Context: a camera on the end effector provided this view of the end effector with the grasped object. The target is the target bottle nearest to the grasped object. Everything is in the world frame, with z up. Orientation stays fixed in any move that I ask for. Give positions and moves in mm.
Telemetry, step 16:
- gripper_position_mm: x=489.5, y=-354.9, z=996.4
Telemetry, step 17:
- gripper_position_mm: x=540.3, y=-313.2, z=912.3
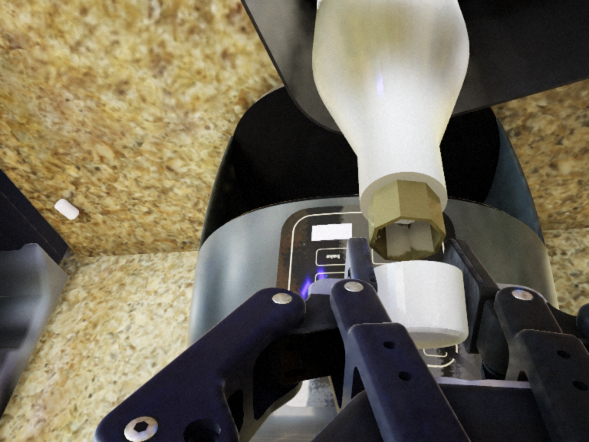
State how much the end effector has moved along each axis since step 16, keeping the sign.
x=50.8, y=41.7, z=-84.1
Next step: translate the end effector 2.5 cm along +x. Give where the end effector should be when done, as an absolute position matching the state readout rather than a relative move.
x=565.3, y=-313.2, z=912.3
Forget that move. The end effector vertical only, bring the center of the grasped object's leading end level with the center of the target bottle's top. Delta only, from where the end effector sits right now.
x=0.0, y=0.0, z=-13.2
